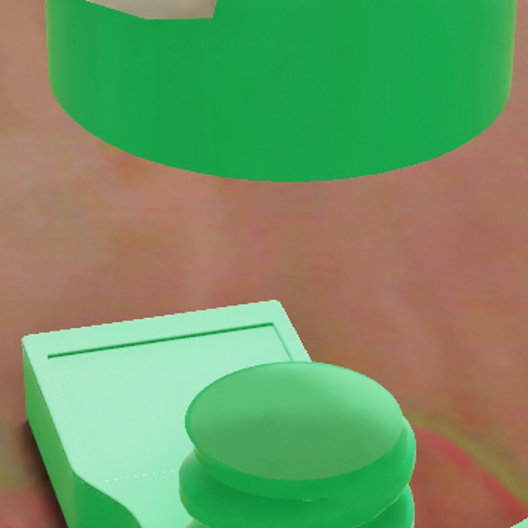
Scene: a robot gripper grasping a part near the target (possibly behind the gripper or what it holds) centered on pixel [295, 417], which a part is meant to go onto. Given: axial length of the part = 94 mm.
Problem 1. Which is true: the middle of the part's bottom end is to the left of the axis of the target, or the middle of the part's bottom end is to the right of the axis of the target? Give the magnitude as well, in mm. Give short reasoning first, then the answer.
Lower end at [281, 69], target at [295, 417]
Gap along the axis ≈ 38.9 mm
Pushed straight on, it lands at [283, 426]
Its miss has a component of 12.1 px to the left
Scale that way ≈ 10.15 px/mm
Offset = 12.1 / 10.15 = 1.2 mm
Answer: 1.2 mm left
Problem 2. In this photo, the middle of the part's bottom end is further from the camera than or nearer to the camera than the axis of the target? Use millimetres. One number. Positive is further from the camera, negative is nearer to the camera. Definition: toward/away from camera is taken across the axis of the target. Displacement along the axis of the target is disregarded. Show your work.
Lower end at [281, 69], target at [295, 417]
Gap along the axis ≈ 38.9 mm
Pushed straight on, it lands at [283, 426]
Its miss has a component of 8.4 px nearer to the camera
Scale that way ≈ 5.56 px/mm
Offset = 8.4 / 5.56 = 1.5 mm
Answer: -1.5
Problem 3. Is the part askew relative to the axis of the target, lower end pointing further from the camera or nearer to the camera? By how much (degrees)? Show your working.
If it were straight, the part would be seen about 64° from end-on
It's seen about 63° from end-on
Its top leans 64 - 63 = 1° nearer to the camera, so its lower end points further from the camera
Answer: 1 degree further
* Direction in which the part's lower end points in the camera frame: [-0.05, 0.83, 0.55]
